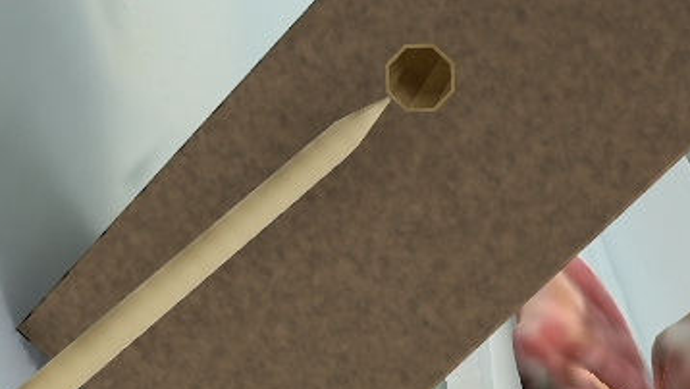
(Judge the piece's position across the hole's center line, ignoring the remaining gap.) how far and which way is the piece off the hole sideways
1.7 mm left

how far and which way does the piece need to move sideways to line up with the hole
1.7 mm right

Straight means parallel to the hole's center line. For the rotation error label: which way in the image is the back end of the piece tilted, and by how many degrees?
Left, 17°

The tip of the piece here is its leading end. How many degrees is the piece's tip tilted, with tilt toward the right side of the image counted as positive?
17°

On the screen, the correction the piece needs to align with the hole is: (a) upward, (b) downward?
(b) downward

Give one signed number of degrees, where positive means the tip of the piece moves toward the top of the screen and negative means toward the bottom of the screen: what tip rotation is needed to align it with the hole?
-11

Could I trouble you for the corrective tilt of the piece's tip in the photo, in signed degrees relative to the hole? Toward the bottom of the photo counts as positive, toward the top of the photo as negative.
+11°
